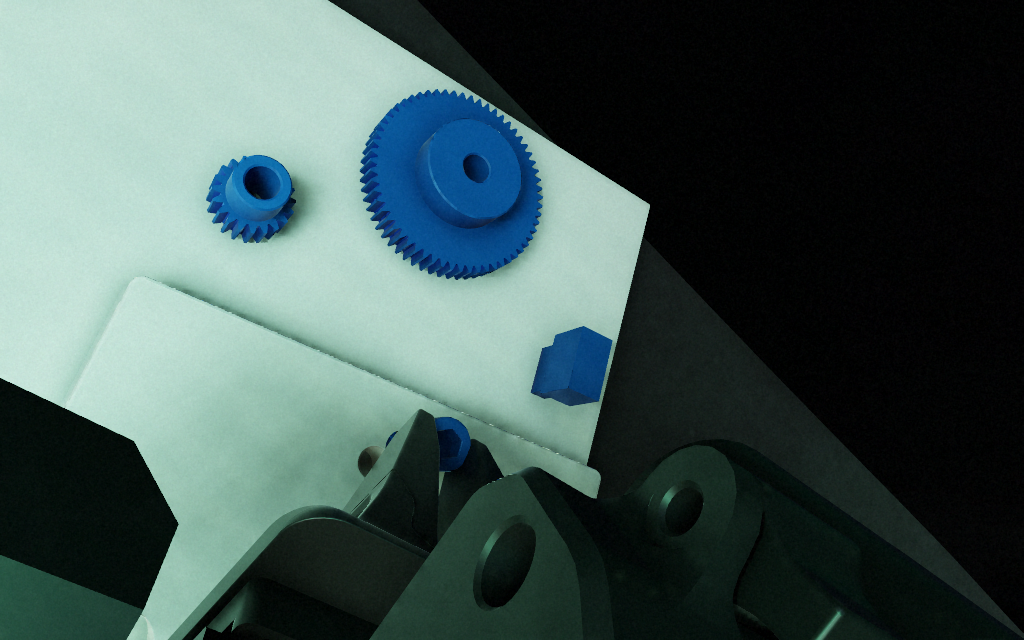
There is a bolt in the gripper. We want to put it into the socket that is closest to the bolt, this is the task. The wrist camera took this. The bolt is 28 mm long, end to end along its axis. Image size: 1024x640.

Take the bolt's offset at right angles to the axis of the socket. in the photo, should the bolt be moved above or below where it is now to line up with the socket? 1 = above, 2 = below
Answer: 2
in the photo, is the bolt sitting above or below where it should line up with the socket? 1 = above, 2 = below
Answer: 1
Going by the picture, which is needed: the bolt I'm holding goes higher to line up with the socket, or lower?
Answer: lower
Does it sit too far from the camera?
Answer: Yes.
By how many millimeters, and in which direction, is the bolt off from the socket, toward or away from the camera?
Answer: 2.6 mm away from the camera
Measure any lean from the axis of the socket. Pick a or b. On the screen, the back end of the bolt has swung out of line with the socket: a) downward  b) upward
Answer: a
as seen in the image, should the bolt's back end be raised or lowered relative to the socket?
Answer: it should be raised.
